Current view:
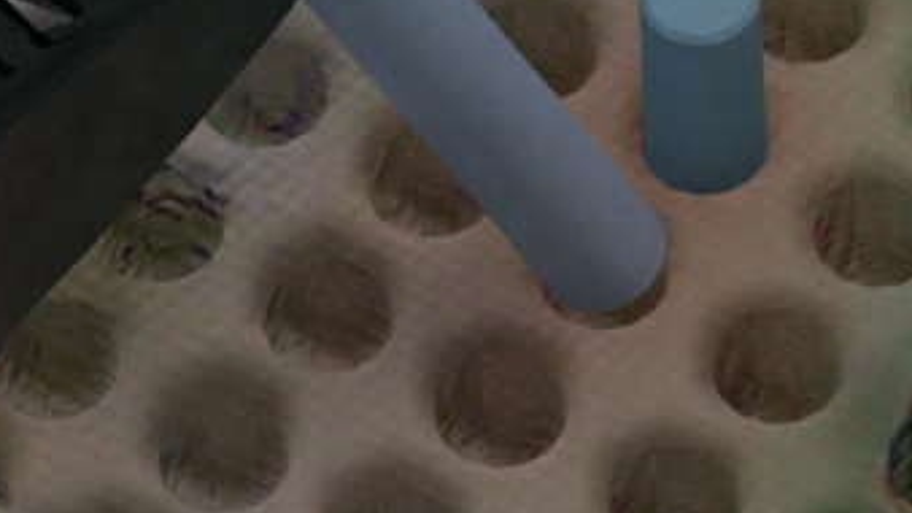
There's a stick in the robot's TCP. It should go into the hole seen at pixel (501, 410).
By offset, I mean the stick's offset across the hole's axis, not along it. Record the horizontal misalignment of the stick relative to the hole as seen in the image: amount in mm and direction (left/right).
7.5 mm right
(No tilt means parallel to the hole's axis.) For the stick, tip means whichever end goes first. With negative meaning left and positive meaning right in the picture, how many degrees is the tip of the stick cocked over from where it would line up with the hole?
18.9°
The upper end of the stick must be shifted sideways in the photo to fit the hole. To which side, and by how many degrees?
Right, 18.9°
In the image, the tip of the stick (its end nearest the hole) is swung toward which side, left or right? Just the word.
right
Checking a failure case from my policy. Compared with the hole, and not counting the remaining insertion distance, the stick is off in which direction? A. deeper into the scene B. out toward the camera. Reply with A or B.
A
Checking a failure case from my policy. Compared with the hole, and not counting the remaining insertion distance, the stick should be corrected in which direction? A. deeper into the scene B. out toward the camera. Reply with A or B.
B
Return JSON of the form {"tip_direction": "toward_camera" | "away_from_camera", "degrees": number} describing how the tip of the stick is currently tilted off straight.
{"tip_direction": "away_from_camera", "degrees": 5.1}
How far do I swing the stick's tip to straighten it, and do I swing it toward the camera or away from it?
5.1°, toward the camera
